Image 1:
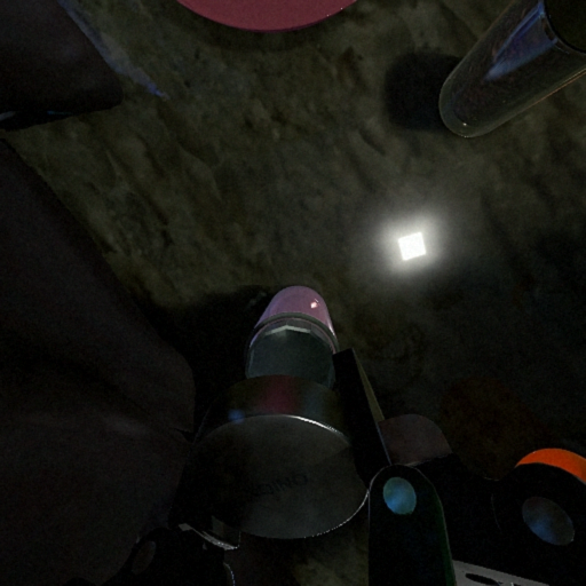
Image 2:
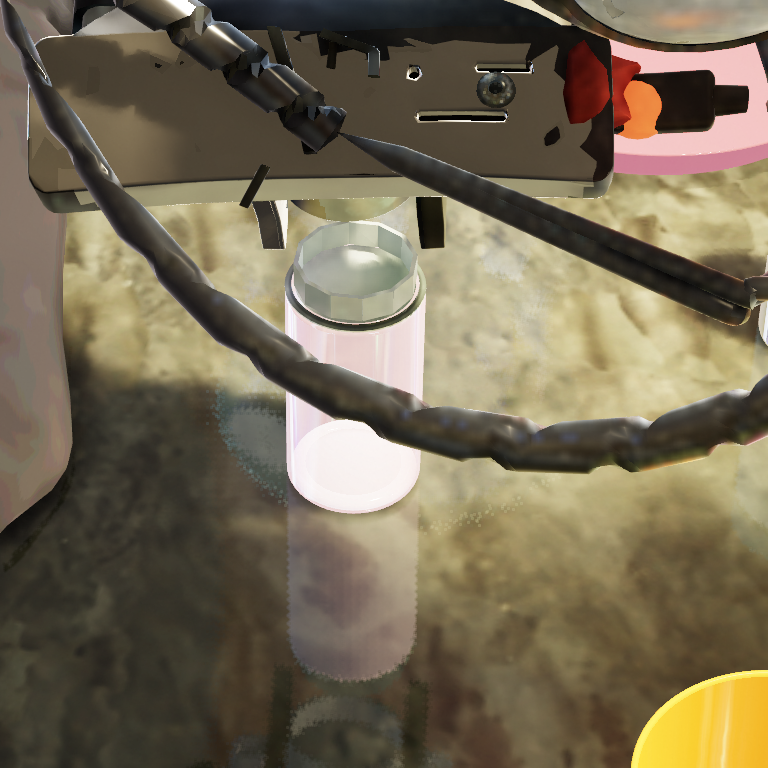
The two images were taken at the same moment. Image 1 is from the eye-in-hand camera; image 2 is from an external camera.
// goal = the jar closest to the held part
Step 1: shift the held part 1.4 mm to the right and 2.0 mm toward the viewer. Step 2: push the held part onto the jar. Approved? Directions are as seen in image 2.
Not yet. That move goes the wrong way. Tilt the held part's rear end 5° to the right and 10° away from the viewer, pivoting on its leading end. Shift the held part 1.4 mm to the right and 2.0 mm away from the viewer. Then push it straight on.
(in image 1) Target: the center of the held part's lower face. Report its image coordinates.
(281,438)
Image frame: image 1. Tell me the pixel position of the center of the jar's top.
(290,370)
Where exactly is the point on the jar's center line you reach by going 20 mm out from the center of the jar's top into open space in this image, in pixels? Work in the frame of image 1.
(286,397)
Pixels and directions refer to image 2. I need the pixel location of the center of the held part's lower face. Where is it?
(351,166)
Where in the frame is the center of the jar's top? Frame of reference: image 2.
(355,258)
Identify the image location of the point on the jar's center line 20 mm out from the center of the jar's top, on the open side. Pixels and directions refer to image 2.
(355,206)
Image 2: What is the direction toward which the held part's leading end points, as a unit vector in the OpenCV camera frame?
[0.07, 0.61, 0.79]
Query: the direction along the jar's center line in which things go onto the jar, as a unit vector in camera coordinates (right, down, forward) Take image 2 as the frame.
[-0.01, 0.74, 0.67]
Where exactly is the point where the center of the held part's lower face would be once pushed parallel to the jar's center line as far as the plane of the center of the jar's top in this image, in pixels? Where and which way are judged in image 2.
(350,262)
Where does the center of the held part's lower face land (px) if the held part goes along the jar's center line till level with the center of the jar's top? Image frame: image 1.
(289,375)
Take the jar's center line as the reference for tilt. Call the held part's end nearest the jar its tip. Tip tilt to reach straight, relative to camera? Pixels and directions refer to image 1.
11° away from the camera.
